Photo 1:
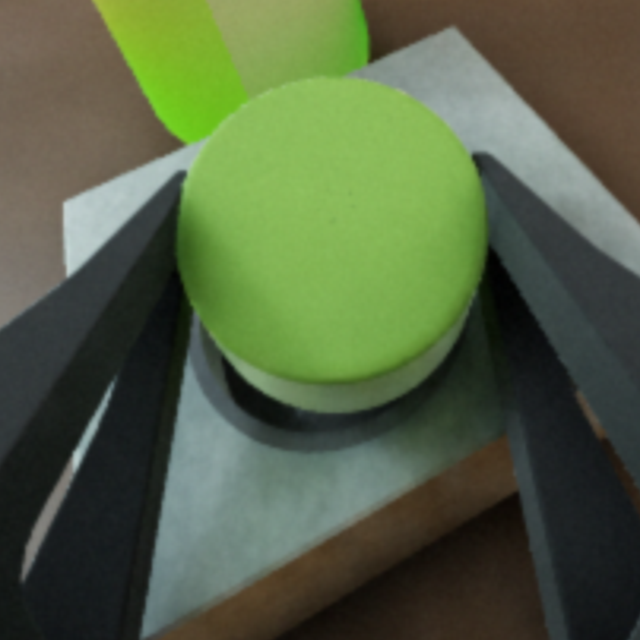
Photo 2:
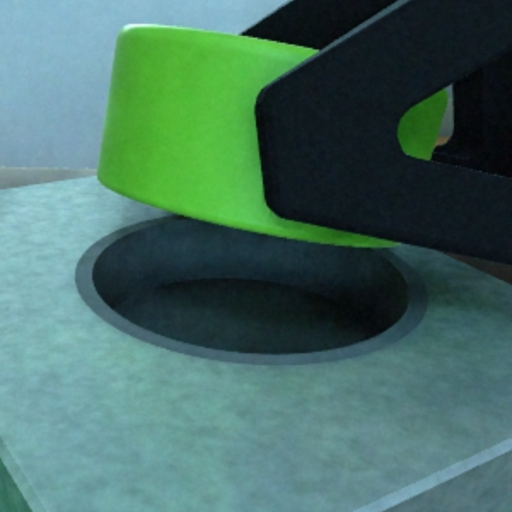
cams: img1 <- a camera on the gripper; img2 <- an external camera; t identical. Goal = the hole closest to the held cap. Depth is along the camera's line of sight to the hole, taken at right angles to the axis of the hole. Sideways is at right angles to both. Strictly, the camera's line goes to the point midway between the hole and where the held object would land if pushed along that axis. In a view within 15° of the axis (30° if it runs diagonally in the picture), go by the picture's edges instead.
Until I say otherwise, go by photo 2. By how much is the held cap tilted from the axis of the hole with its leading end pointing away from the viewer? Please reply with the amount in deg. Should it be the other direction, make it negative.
-13
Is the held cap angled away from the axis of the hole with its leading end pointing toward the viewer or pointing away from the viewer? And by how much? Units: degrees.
Toward, 13°
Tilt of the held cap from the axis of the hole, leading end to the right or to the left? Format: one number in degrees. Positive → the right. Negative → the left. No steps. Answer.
-7
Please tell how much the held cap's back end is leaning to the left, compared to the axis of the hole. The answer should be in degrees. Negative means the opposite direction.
-7
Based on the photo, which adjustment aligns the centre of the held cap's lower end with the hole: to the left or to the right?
Right
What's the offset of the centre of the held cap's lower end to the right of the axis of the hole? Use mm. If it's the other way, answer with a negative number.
-0.9
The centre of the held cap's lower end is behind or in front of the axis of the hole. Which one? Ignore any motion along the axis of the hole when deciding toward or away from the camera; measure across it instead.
Behind
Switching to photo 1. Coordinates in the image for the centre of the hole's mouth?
(325, 281)
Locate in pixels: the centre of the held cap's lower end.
(336, 254)
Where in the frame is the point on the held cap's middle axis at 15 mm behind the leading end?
(332, 221)
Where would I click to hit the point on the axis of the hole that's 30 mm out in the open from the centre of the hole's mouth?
(283, 187)
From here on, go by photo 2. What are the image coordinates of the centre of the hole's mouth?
(248, 272)
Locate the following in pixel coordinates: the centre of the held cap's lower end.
(249, 208)
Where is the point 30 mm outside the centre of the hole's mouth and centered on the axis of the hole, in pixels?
(268, 71)
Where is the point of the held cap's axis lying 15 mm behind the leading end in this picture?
(271, 108)
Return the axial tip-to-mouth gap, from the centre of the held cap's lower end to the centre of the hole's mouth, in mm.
9.2 mm
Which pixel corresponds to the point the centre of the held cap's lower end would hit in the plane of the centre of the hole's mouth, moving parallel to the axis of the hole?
(244, 262)
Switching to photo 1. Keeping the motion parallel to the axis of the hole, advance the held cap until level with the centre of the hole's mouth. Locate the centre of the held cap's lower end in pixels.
(347, 280)
